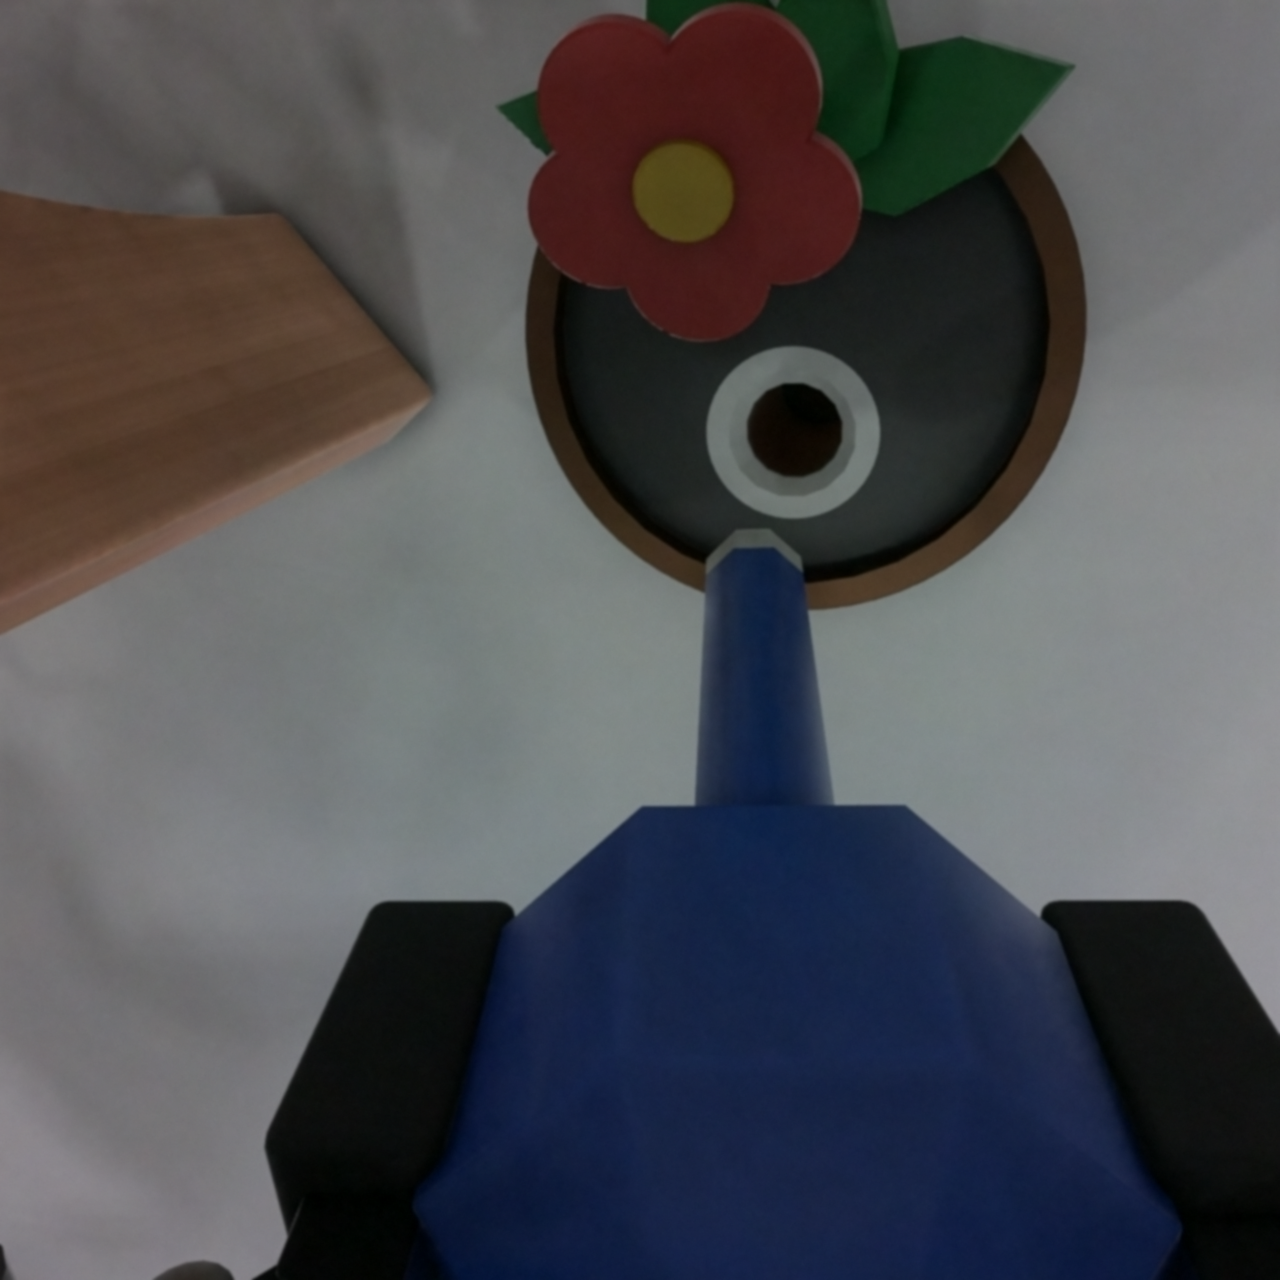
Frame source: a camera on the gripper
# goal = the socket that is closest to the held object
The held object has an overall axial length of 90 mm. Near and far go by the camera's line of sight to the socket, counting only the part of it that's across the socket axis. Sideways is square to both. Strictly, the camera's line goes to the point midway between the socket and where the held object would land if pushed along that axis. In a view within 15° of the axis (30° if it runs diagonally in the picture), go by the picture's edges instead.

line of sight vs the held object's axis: 24°
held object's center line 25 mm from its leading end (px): (758, 677)
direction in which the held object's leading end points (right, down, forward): [0.07, -0.47, 0.88]
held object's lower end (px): (753, 564)
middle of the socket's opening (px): (791, 434)
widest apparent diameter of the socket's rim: 119 px
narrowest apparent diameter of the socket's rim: 116 px

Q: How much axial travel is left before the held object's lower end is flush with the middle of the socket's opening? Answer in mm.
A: Hard to tell when looking along the axis: about 20 to 35 mm. A side view would help.

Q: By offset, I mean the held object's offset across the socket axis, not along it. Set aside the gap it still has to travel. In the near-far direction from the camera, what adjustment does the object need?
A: Move it nearer the camera.

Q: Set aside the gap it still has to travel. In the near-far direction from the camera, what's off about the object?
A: It's too far from the camera.
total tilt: 11°
